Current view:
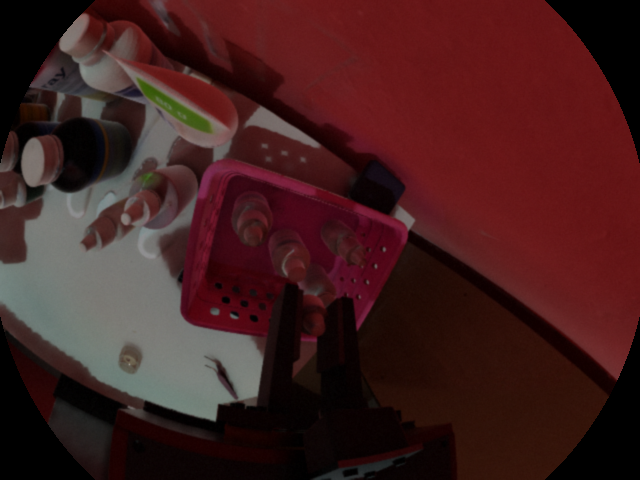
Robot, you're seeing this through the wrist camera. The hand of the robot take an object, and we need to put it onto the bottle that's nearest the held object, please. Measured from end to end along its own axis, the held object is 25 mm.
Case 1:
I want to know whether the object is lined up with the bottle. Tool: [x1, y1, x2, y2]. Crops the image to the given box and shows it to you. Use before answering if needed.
[220, 230, 350, 360]
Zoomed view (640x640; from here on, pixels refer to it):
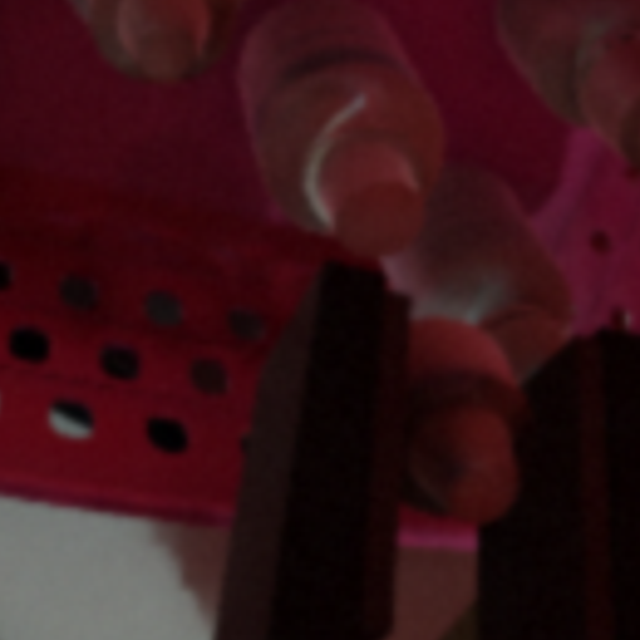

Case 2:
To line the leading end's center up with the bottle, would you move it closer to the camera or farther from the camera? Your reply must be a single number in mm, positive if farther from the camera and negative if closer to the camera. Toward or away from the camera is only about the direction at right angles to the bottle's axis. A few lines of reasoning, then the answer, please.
Leading end at [427, 391], bottle at [380, 220]
Gap along the axis ≈ 34.2 mm
Pushed straight on, it lands at [368, 240]
Its miss has a component of 14.1 px farther from the camera
Scale that way ≈ 5.78 px/mm
Offset = 14.1 / 5.78 = 2.4 mm
Answer: -2.4

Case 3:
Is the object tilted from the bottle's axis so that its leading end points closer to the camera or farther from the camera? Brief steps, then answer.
Leading end at [427, 391]
20 mm back along its center line: [469, 469]
If it were straight, that would be at [476, 509]
The difference has a component of 34.1 px closer to the camera
At about 6.27 px/mm, that's 34.1 / 6.27 = 5.4 mm
Its tail end leans asin(5.4 / 20) = 16° that way, so its leading end points farther from the camera
Answer: farther

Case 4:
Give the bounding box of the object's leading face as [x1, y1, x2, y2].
[345, 314, 507, 464]

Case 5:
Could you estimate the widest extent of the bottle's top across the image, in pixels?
93 px

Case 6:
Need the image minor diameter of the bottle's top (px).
77 px

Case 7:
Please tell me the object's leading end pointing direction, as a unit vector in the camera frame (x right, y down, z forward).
[-0.26, -0.12, 0.96]

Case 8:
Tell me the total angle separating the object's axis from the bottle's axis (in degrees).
16 deg
